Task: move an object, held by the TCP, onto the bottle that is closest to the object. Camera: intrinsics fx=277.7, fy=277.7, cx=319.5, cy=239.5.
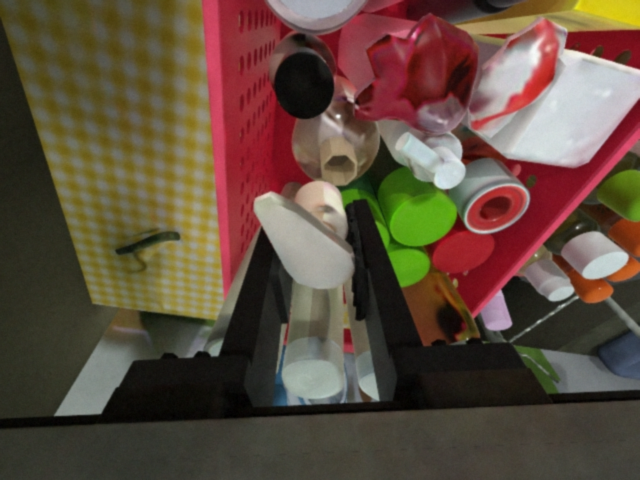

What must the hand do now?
Shift the object 12.6 mm right and 7.4 mm toward the camera. Then push it straight on.

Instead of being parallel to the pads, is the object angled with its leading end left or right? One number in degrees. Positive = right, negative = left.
-1
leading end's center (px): (318, 202)
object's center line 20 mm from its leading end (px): (320, 227)
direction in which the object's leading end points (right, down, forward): [-0.04, -0.66, 0.75]
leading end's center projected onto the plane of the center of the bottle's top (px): (317, 185)
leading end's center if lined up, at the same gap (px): (342, 185)
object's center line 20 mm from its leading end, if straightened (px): (319, 226)
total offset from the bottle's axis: 14.6 mm
